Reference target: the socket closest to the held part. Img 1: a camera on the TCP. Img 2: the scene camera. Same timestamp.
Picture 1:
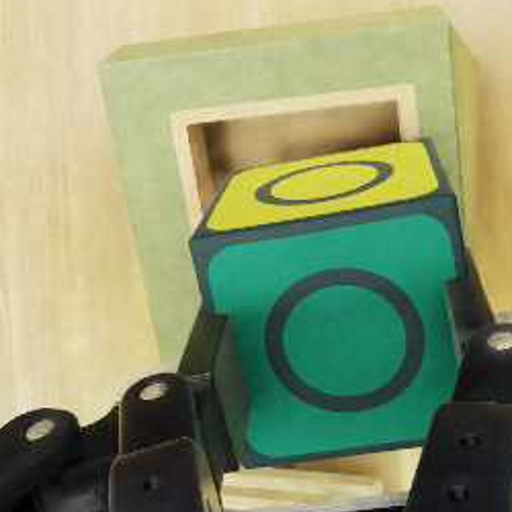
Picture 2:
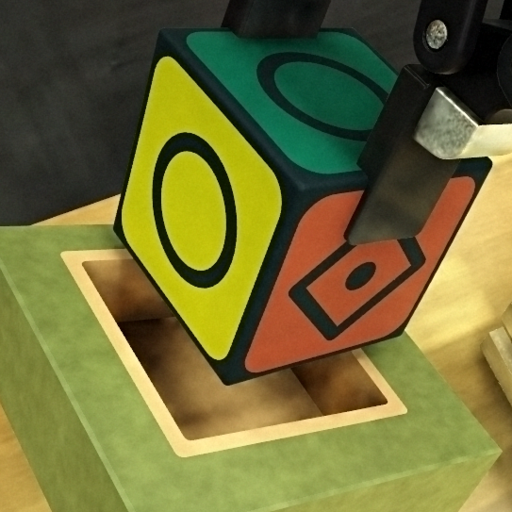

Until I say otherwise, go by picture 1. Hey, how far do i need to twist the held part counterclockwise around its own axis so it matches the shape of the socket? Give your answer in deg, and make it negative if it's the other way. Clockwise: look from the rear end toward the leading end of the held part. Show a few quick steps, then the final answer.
Across its leading end, its midline runs from [248, 264] to [448, 232]
Matched to the socket, that would run from [247, 258] to [449, 239]
So it's rolled about 4° counterclockwise
Answer: -4
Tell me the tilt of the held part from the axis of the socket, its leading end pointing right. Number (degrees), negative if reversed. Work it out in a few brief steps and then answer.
Leading end at [346, 248]
50 mm back along its center line: [342, 331]
If it were straight, that would be at [350, 351]
The difference has a component of 8.6 px left
At about 4.86 px/mm, that's 8.6 / 4.86 = 1.8 mm
Its rear end leans asin(1.8 / 50) = 2° that way, so its leading end points right
Answer: 2
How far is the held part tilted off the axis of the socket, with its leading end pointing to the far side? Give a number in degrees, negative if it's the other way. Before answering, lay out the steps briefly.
If it were straight, the held part would be seen about 25° from end-on
It's seen about 20° from end-on
Its rear end leans 25 - 20 = 5° to the near side, so its leading end points to the far side
Answer: 5
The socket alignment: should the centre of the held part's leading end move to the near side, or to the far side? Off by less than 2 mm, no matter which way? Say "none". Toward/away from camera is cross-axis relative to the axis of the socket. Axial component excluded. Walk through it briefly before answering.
Picture 1: leading end at [346, 248], socket at [305, 211]
Picture 2: leading end at [259, 284], socket at [237, 333]
Let g be the gap along the axis, d the offset away from picture 1's camera, and s the offset to the right in picture 1
s ≈ 11.2 mm
In picture 1 it looks 9.0 mm out along the axis: 0.38 g + 0.92 d - 0.06 s = 9.0
In picture 2 it looks 13.0 mm out along the axis: 0.8 g + 0.36 d + 0.49 s = 13.0
Solving: g = 5.7 mm, d = 8.1 mm
Answer: near side
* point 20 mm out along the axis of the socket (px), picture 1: [303, 242]
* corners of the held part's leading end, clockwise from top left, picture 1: [227, 170], [432, 135], [463, 325], [268, 353]
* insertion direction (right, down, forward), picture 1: [0.05, -0.32, 0.95]
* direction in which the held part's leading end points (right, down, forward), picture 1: [0.09, -0.23, 0.97]
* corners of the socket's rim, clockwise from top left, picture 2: [79, 260], [275, 251], [390, 403], [186, 441]
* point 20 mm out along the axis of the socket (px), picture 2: [267, 268]
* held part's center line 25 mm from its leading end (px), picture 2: [289, 204]
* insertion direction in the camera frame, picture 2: [-0.40, 0.72, 0.57]
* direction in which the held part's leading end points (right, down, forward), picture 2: [-0.33, 0.69, 0.64]
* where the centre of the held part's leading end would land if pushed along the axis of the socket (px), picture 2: [251, 302]
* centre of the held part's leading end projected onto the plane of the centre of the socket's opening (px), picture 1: [346, 239]
